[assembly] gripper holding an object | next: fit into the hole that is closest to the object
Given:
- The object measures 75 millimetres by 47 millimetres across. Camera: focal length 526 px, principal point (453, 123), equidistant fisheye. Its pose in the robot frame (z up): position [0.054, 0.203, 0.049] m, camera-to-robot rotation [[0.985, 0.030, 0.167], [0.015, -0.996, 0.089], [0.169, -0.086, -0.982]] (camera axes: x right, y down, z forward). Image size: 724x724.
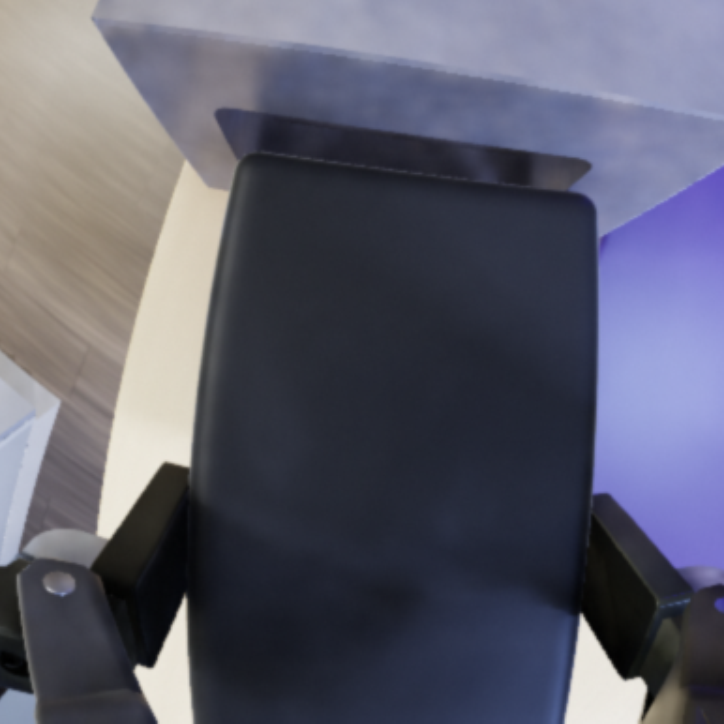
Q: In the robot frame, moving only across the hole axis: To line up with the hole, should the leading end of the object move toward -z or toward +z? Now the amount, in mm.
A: +z, 5.0 mm
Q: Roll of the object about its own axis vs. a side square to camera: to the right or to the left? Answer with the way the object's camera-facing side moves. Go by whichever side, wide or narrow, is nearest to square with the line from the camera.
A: Right
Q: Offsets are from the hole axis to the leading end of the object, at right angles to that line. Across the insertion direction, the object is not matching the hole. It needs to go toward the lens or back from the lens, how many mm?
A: Toward the lens, 5.7 mm.
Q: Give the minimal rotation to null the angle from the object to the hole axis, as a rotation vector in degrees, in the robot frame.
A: [0, 0, 0]
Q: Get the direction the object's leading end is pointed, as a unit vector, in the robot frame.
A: [0.11, 0.93, -0.35]
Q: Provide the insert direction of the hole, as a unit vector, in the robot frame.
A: [0.12, 0.93, -0.34]
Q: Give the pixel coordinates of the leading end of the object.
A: (412, 201)
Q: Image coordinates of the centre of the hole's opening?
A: (396, 177)
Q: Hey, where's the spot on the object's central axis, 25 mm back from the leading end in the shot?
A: (402, 308)
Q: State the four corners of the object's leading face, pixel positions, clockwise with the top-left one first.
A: (243, 143), (595, 189), (530, 238), (273, 207)
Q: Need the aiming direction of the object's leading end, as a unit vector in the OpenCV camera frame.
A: [0.06, -0.89, 0.44]
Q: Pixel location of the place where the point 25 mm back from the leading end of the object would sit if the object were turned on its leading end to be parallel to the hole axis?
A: (401, 308)
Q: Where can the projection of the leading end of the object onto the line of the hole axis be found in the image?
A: (395, 192)
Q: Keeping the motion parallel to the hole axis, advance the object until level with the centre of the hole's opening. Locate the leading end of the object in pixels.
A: (413, 187)
